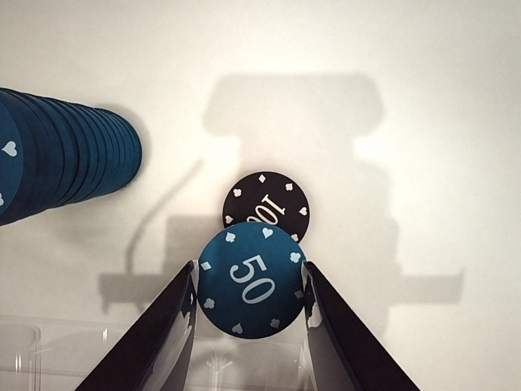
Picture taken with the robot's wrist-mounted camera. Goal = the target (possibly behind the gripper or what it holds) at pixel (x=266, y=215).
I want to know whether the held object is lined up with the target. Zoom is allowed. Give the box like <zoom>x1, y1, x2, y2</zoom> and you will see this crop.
<zoom>80, 71, 400, 391</zoom>
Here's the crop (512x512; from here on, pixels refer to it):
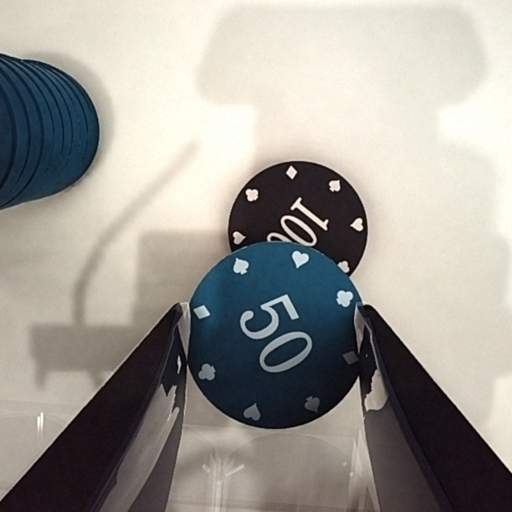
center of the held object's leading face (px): (276, 329)
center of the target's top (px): (298, 231)
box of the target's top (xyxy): [227, 161, 368, 299]
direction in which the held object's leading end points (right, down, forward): [-0.03, 0.03, 1.00]
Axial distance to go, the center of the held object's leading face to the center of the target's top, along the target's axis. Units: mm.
Hard to tell from nearly end-on: about 14 to 25 mm. A look from the side would help.
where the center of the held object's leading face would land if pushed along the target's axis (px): (279, 295)
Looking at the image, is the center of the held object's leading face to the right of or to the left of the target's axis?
left
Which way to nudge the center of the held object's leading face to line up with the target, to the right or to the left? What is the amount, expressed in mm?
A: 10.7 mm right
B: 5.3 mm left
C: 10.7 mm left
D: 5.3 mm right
D
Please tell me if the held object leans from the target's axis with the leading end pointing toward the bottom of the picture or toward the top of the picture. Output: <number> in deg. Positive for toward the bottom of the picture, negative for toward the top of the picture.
5.7
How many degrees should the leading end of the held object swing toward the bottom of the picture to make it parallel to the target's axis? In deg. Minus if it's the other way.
-5.7
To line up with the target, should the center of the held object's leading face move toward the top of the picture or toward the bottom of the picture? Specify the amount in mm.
18.1 mm up
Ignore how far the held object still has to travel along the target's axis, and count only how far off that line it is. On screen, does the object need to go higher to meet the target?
Yes
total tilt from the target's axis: 5.8°
